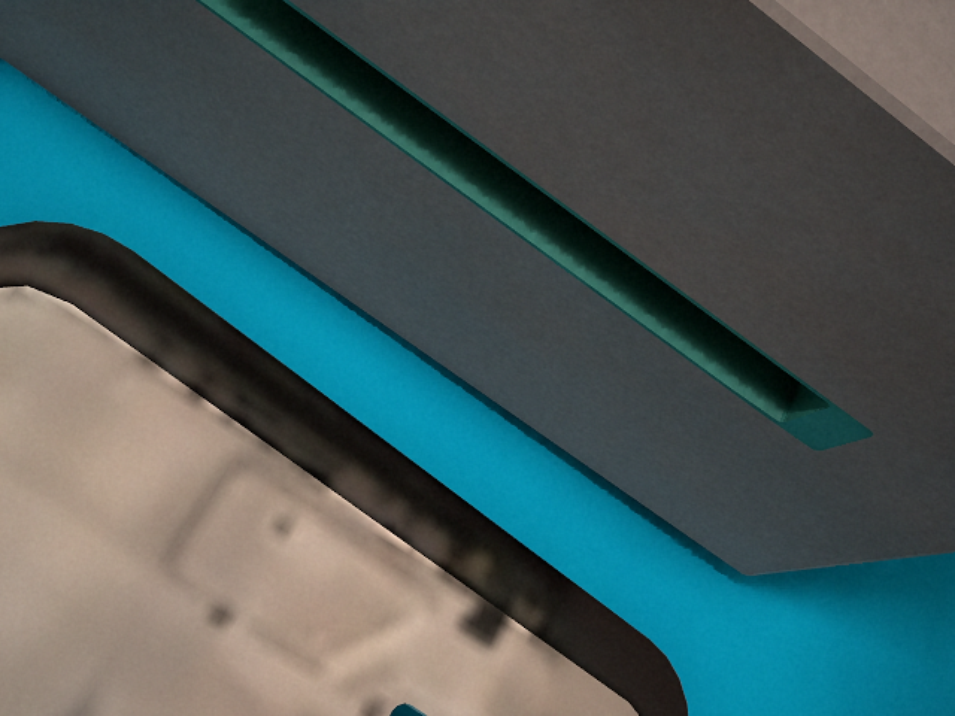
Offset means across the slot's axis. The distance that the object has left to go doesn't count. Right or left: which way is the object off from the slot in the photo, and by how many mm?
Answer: Right, 6.4 mm

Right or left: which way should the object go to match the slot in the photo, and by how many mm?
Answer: Left, 6.4 mm

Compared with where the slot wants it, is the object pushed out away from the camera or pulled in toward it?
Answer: Pushed out

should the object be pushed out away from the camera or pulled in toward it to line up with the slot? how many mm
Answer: pulled in toward the camera, 4.2 mm

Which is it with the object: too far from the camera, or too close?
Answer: Too far from the camera, 4.2 mm.
